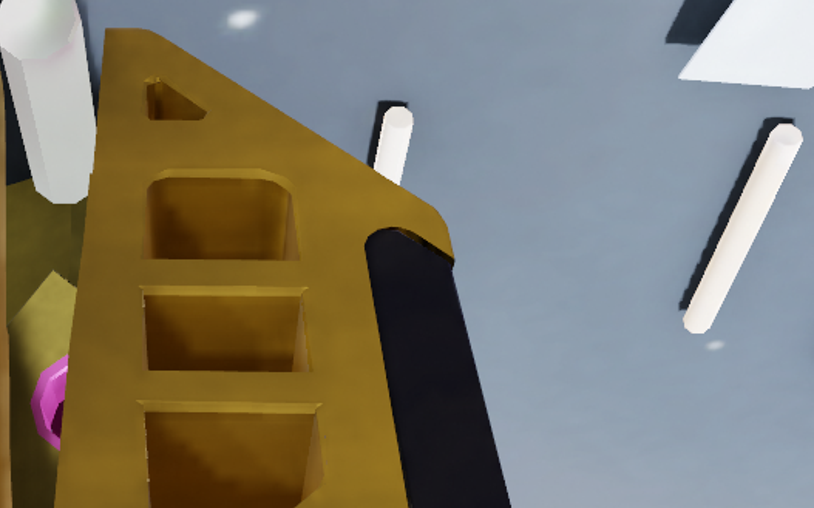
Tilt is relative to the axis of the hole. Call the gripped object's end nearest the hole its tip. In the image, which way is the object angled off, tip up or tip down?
Tip down
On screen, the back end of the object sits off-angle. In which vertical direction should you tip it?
Down
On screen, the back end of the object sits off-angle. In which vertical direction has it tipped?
Up
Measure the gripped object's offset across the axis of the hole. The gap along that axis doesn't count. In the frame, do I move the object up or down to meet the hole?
down
